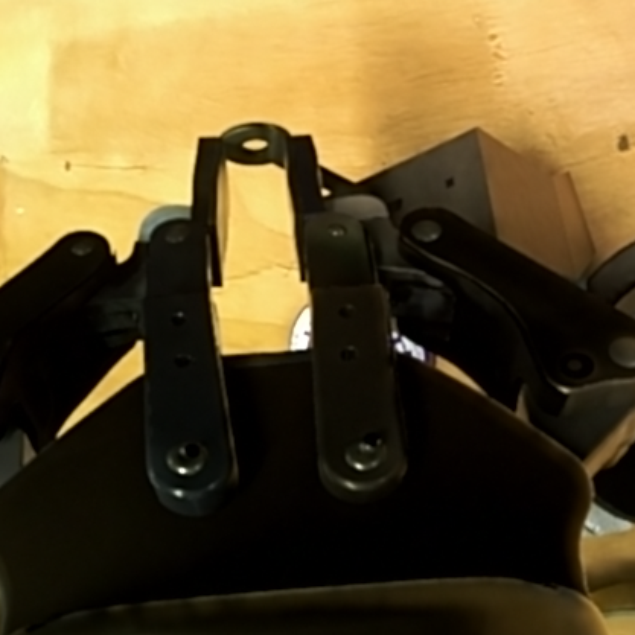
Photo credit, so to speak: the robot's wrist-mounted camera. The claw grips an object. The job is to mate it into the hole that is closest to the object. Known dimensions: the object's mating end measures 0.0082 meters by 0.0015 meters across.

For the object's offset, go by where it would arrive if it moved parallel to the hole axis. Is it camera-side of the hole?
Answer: No.
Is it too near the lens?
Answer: No
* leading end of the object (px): (362, 197)
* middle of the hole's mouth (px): (388, 208)
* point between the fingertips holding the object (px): (257, 165)
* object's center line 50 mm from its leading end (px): (239, 138)
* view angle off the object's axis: 43°
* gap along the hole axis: 5.5 mm
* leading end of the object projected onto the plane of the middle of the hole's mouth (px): (373, 202)
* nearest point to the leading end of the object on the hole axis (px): (376, 203)
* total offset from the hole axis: 6.4 mm
